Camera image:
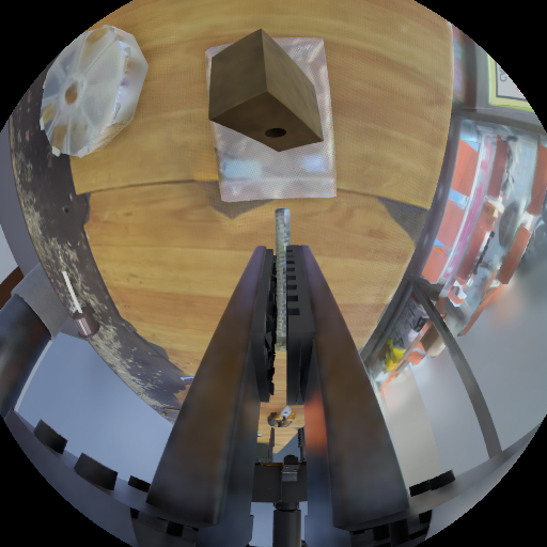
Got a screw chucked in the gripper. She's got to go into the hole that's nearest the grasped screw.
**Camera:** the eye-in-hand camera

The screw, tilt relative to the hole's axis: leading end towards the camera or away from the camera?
away
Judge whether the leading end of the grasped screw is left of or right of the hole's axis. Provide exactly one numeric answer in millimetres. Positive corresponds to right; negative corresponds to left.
0.1
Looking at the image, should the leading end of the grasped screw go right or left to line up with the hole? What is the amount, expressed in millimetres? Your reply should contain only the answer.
left, 0.1 mm
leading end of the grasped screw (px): x=282, y=208
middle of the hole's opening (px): x=275, y=133
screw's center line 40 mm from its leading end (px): x=283, y=330
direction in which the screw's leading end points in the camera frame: [-0.01, -0.99, -0.16]
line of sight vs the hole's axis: 63 deg
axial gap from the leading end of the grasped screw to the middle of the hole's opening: 26.4 mm
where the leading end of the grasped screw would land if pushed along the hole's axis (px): x=276, y=133
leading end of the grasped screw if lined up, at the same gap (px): x=281, y=208
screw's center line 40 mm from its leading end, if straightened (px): x=289, y=329
